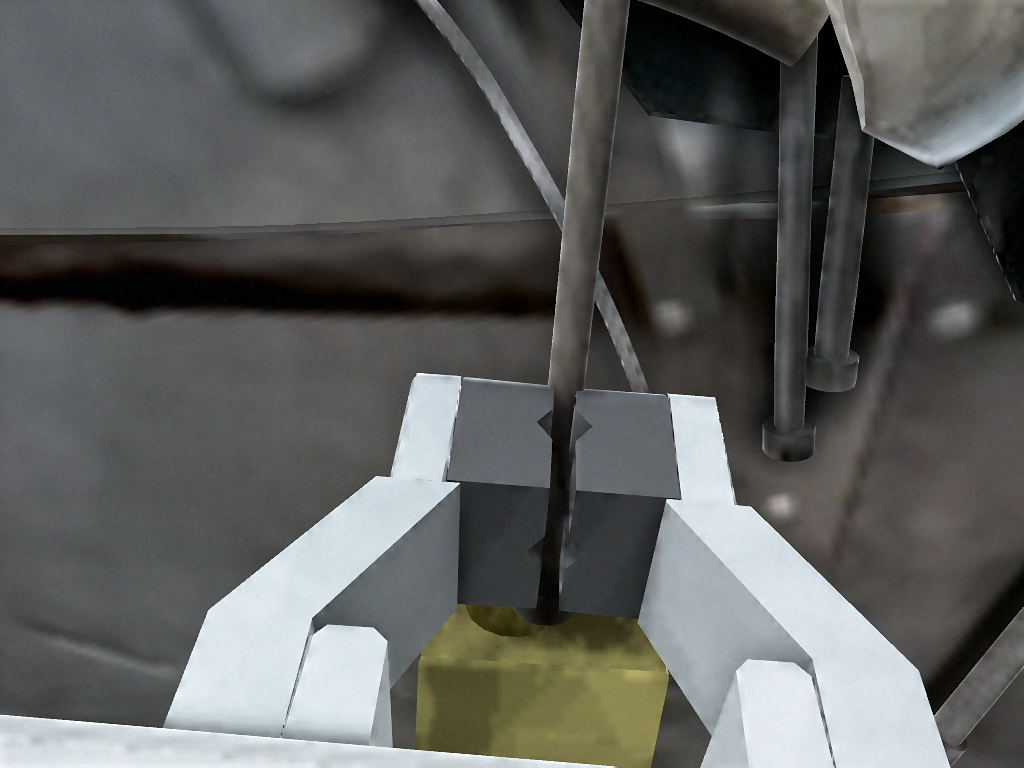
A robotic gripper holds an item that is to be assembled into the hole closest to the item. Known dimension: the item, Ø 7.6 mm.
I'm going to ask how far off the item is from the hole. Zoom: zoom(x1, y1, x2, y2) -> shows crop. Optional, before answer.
zoom(300, 330, 730, 760)
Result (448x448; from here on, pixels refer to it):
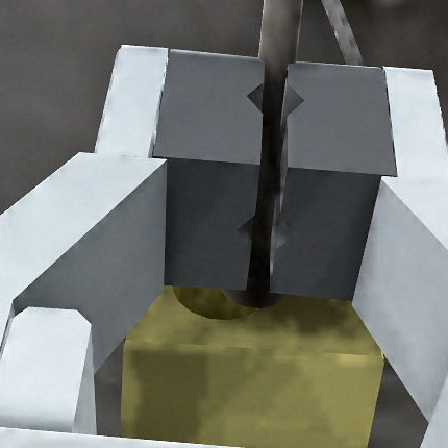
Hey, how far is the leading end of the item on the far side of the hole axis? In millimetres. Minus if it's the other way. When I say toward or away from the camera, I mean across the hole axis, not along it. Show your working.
Leading end at (253, 284), hole at (220, 286)
Gap along the axis ≈ 3.6 mm
Pushed straight in, it lands at (250, 308)
Its miss has a component of 18.6 px closer to the camera
Scale that way ≈ 5.74 px/mm
Offset = 18.6 / 5.74 = 3.2 mm
Answer: -3.2
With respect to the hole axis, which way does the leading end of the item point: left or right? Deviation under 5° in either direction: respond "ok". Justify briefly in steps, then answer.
Leading end at (253, 284)
30 mm back along its center line: (278, 51)
If it were straight, that would be at (281, 48)
The difference has a component of 2.2 px left
At about 10.1 px/mm, that's 2.2 / 10.1 = 0.2 mm
Its rear end leans asin(0.2 / 30) = 0° that way
Answer: ok
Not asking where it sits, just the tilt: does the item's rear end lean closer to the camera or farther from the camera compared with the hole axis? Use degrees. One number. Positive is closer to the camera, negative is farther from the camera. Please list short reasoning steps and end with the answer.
If it were straight, the item would be seen about 50° from end-on
It's seen about 49° from end-on
Its rear end leans 50 - 49 = 1° closer to the camera, so its leading end points farther from the camera
Answer: 1
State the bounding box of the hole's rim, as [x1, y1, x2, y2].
[172, 256, 267, 319]
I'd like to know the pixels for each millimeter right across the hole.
8.4
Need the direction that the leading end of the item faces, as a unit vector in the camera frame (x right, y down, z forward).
[-0.07, 0.88, 0.47]
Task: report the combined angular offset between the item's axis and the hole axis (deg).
1
